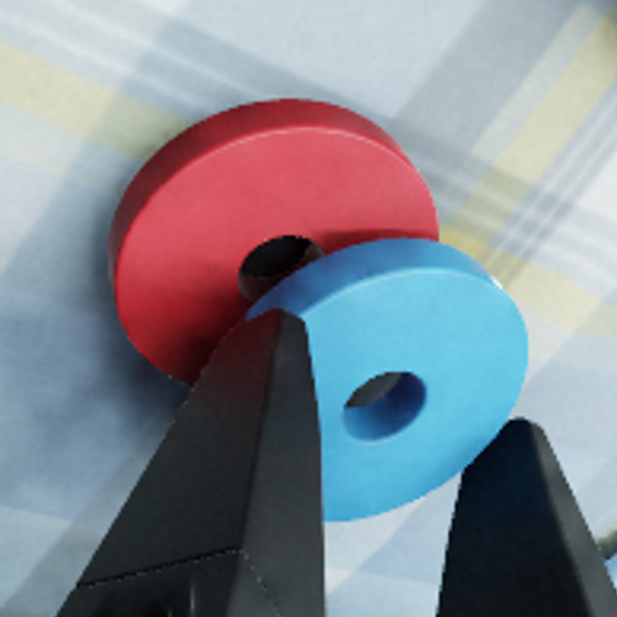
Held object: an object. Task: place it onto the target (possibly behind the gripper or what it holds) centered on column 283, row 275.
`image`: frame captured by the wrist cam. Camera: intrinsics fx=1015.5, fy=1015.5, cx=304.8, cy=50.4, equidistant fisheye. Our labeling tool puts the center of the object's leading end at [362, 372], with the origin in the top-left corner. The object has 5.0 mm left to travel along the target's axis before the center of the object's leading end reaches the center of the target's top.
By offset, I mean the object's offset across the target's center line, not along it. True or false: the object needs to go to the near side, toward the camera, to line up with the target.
True
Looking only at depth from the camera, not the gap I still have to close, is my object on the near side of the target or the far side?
It's on the far side.
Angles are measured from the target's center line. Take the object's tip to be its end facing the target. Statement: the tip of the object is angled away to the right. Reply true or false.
false
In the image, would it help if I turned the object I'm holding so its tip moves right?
Yes
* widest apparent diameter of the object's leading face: 319 px
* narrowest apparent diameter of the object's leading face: 221 px
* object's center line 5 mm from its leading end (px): [376, 394]
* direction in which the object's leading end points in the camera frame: [-0.34, -0.36, 0.87]
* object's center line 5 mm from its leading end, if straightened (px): [374, 396]
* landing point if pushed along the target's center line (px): [351, 349]
